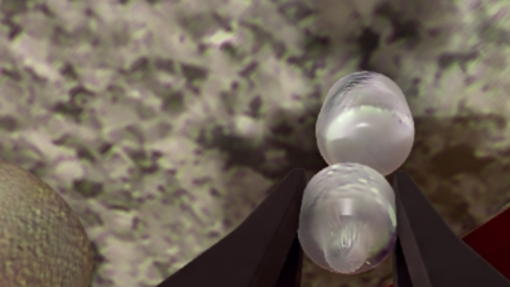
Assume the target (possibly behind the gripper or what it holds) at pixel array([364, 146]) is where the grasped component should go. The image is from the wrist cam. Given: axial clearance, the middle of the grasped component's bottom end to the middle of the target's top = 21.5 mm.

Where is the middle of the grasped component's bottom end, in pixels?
(349, 202)
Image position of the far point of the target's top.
(363, 173)
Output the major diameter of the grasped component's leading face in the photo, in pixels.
94 px
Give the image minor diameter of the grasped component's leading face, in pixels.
80 px
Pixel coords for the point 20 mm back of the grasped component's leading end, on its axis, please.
(345, 256)
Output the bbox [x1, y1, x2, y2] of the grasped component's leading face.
[302, 161, 396, 241]
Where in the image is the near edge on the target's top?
(366, 118)
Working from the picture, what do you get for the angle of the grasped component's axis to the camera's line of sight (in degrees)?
32°
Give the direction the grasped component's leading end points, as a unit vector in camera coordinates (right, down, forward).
[0.03, -0.37, 0.93]
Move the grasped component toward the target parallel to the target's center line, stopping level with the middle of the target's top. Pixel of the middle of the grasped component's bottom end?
(352, 163)
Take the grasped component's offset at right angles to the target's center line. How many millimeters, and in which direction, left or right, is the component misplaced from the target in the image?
3.3 mm, left
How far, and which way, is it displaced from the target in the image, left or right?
3.3 mm left
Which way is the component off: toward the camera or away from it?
Away from the camera, 5.4 mm.
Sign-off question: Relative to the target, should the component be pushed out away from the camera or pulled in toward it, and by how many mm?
In toward the camera, 5.4 mm
